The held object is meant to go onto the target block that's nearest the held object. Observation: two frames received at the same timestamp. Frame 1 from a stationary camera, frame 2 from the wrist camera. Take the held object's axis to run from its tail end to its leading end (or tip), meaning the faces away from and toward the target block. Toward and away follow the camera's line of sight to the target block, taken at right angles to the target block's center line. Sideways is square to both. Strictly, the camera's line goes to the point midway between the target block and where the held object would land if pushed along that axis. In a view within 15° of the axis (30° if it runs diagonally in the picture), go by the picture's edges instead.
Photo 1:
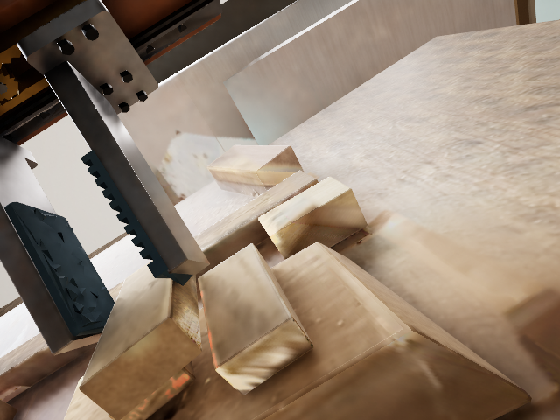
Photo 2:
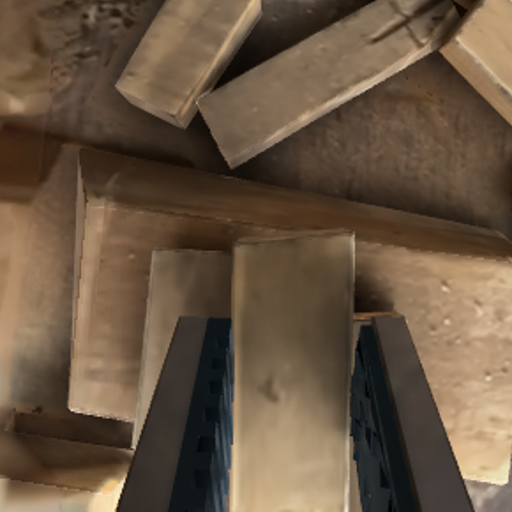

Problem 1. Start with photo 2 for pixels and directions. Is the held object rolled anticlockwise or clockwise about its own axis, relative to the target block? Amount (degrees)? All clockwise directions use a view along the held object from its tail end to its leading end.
2° anticlockwise
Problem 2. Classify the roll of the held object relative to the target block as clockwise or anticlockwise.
anticlockwise
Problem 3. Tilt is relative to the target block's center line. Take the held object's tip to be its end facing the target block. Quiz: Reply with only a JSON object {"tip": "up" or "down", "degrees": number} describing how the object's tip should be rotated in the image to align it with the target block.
{"tip": "down", "degrees": 9}
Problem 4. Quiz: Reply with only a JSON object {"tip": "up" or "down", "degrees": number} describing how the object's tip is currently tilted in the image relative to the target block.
{"tip": "up", "degrees": 9}
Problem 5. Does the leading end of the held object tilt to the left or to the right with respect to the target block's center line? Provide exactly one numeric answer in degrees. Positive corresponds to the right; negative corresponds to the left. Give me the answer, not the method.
-1
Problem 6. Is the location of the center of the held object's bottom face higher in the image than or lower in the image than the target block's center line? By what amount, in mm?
0.0 mm
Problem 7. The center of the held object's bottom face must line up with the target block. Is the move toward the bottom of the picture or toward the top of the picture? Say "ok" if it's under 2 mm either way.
ok
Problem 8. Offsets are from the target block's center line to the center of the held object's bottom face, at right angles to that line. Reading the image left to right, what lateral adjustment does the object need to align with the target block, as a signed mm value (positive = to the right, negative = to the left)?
-21.2 mm
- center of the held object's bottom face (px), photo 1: [168, 324]
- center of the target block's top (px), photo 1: [236, 294]
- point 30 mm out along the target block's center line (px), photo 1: [179, 224]
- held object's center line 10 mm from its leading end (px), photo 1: [146, 301]
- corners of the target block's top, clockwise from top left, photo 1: [196, 277], [252, 241], [293, 317], [212, 373]
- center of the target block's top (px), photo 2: [195, 348]
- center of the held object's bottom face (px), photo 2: [289, 352]
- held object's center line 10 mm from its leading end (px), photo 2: [290, 371]
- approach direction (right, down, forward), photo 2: [-0.02, 0.17, 0.98]
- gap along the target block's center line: 5.6 mm
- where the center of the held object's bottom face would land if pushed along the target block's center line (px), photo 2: [289, 347]
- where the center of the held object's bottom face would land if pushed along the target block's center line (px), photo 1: [179, 335]
